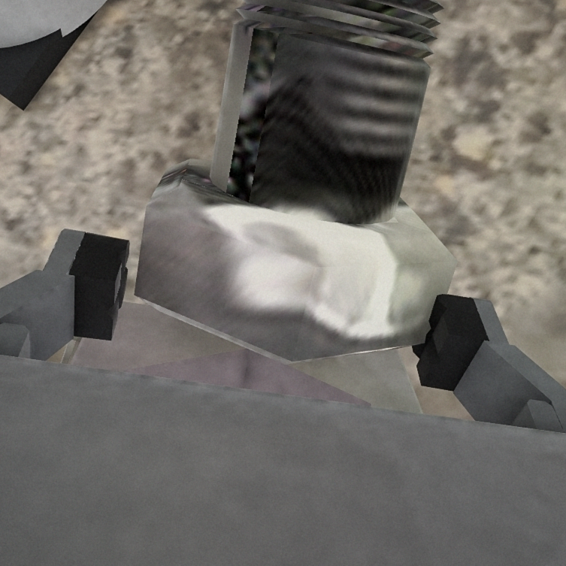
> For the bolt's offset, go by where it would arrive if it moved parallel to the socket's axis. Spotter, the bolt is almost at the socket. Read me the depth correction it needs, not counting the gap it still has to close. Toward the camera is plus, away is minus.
+18.8 mm

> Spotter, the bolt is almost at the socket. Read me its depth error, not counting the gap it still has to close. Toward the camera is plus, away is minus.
-18.8 mm

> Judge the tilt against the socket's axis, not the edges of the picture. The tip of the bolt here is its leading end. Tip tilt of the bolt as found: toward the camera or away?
As found, the tip is tilted 4° toward the camera.

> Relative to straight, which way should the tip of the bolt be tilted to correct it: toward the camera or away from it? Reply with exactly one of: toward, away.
away
